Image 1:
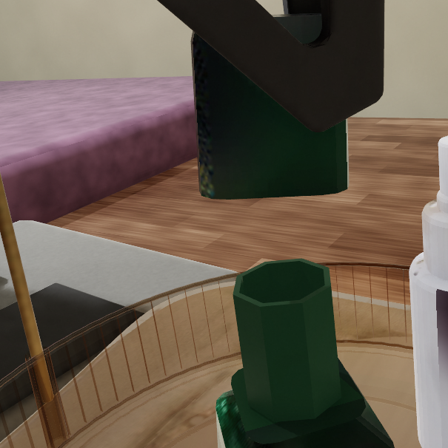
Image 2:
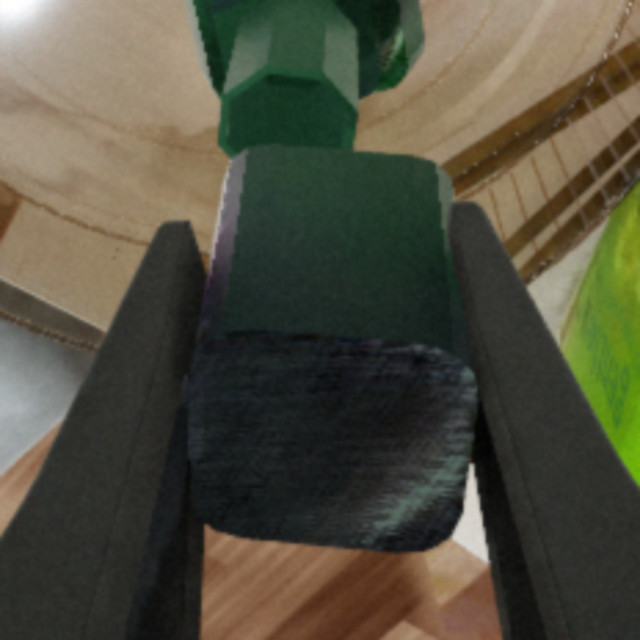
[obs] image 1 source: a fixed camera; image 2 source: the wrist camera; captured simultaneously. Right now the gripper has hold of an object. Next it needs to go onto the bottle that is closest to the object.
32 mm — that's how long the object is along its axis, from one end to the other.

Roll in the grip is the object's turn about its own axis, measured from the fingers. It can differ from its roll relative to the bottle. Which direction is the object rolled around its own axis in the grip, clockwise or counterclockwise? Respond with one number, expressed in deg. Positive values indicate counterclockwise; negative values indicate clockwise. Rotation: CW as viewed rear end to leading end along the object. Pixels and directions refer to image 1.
-9

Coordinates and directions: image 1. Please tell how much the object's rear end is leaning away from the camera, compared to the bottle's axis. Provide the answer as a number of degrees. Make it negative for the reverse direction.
1

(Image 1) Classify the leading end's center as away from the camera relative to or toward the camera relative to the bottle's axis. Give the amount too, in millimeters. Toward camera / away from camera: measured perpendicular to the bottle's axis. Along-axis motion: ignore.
Toward, 8.0 mm

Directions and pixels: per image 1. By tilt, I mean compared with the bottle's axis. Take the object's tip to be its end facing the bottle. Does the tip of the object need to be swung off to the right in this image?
Yes.

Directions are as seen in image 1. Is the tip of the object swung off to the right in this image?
No.

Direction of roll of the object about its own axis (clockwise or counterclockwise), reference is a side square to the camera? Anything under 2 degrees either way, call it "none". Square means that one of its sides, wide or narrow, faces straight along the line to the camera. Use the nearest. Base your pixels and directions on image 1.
none

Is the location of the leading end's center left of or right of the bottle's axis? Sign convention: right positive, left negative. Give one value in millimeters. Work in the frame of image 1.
0.8
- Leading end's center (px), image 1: (273, 174)
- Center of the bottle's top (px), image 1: (282, 280)
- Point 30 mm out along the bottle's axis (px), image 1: (268, 156)
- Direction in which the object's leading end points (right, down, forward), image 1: [0.03, 0.97, 0.25]
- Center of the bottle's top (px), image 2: (287, 128)
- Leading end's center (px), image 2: (334, 245)
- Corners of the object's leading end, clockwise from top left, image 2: (225, 140), (459, 159), (436, 345), (218, 326)
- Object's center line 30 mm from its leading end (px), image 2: (329, 428)
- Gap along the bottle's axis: 28.2 mm
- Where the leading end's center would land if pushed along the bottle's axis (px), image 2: (336, 127)
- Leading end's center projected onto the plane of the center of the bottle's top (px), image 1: (287, 296)
